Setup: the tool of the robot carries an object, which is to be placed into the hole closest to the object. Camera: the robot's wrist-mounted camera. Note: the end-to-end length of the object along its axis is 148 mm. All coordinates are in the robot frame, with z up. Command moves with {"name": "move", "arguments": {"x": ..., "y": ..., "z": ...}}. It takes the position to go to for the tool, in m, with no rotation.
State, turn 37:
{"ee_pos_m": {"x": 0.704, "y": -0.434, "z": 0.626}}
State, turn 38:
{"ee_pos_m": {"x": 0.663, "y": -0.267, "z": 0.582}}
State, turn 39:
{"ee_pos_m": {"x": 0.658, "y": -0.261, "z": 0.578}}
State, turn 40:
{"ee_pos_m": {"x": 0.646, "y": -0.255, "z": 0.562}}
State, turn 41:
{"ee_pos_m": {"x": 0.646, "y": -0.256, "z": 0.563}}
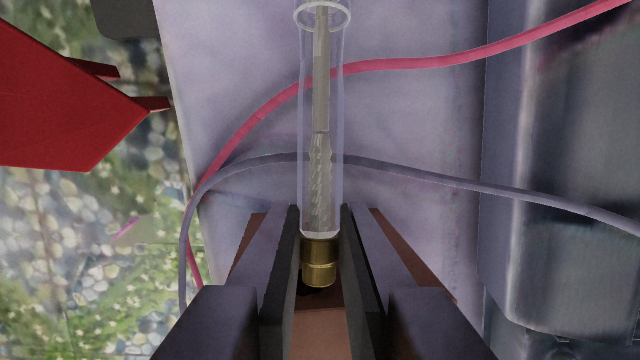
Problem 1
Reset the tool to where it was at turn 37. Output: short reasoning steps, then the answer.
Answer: Now at {"x": 0.646, "y": -0.256, "z": 0.563}
Move by {"x": 0.058, "y": -0.178, "z": 0.063}
x: 0.646 + 0.058 = 0.704
y: -0.256 - 0.178 = -0.434
z: 0.563 + 0.063 = 0.626
So: {"name": "move", "arguments": {"x": 0.704, "y": -0.434, "z": 0.626}}
